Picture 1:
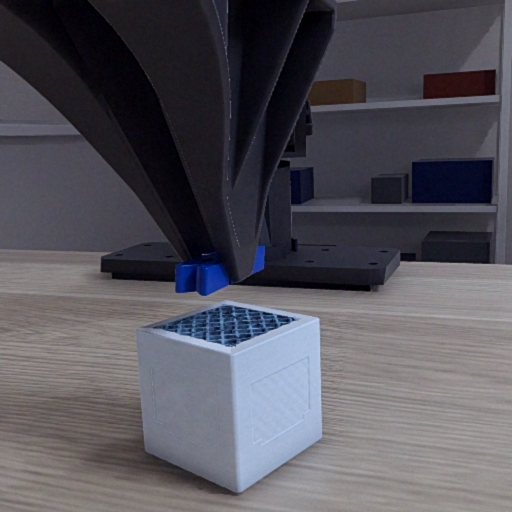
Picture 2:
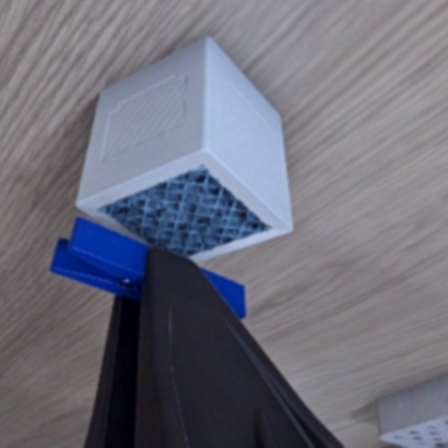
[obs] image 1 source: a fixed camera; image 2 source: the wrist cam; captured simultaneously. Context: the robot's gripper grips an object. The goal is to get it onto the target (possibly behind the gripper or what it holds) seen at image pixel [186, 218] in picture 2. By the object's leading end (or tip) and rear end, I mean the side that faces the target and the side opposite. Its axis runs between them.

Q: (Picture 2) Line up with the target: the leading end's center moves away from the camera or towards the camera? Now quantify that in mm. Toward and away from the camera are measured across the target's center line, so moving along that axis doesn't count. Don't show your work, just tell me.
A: 0.0 mm
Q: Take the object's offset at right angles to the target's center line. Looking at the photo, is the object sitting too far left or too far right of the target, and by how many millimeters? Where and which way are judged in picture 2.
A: Too far left, 6.3 mm
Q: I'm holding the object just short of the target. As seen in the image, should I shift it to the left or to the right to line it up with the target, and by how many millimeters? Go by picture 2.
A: To the right, 6.3 mm
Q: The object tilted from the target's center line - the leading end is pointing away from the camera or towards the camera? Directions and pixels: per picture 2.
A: Away
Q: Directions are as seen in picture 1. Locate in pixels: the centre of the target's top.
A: [228, 323]
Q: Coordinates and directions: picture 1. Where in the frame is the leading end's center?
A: [223, 280]
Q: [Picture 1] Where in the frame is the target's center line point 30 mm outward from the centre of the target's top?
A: [223, 222]
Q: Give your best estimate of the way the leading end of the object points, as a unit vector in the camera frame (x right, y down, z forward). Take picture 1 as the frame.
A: [-0.04, 0.98, 0.17]
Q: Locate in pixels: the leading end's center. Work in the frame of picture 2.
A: [156, 261]
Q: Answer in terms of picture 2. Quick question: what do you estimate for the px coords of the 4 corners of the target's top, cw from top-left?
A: [71, 204], [206, 147], [296, 231], [170, 272]
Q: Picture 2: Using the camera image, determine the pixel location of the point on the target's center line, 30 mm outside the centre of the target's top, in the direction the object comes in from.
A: [179, 347]
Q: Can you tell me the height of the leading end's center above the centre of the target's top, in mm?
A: 11.6
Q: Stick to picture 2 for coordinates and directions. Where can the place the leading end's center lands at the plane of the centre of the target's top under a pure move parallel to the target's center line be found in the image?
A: [160, 216]
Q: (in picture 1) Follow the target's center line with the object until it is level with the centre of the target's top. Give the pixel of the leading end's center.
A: [225, 317]
